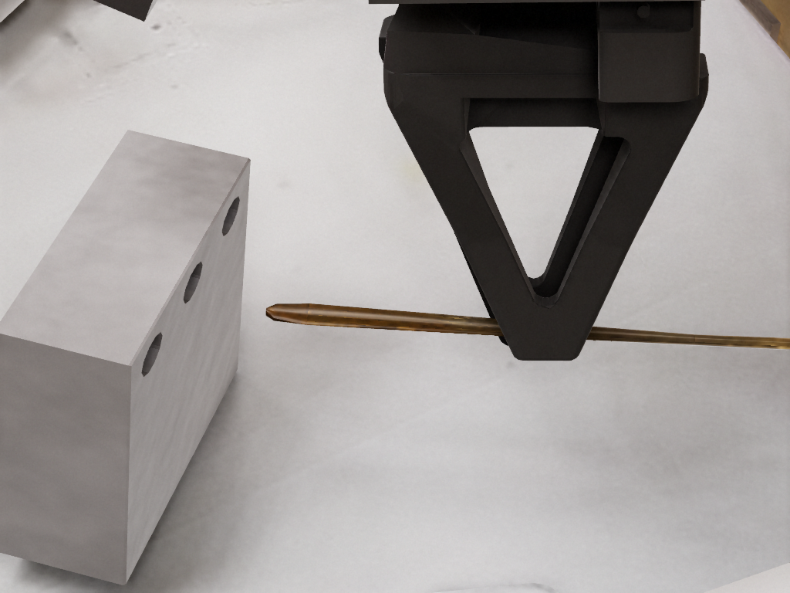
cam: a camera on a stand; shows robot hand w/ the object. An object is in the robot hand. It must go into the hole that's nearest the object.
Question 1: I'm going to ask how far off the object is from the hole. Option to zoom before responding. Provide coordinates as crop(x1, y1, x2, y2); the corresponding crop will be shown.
crop(80, 180, 410, 510)
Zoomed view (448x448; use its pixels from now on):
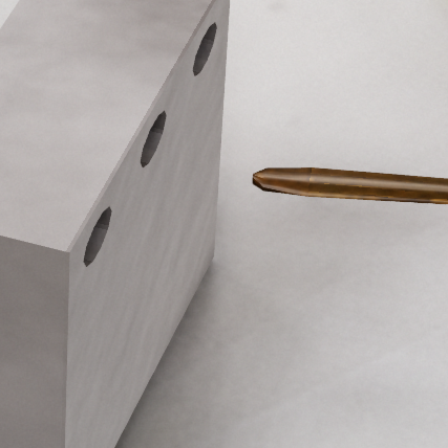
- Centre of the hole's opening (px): [153, 139]
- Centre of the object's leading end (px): [252, 178]
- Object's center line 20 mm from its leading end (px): [370, 186]
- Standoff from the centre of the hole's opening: 16.4 mm
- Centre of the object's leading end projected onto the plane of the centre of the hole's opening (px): [160, 156]
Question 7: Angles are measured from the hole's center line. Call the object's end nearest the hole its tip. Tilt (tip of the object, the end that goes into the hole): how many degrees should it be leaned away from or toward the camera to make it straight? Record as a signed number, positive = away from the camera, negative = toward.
6°
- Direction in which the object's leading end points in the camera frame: [-1.00, -0.06, 0.04]
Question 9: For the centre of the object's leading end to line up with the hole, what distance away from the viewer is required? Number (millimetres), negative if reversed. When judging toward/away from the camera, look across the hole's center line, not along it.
-7.8
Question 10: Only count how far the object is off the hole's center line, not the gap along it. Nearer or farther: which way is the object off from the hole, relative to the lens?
Farther
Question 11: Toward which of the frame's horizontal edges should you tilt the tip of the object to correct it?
Toward the top edge
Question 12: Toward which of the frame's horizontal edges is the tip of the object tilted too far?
Toward the bottom edge
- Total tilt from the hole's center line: 12 degrees
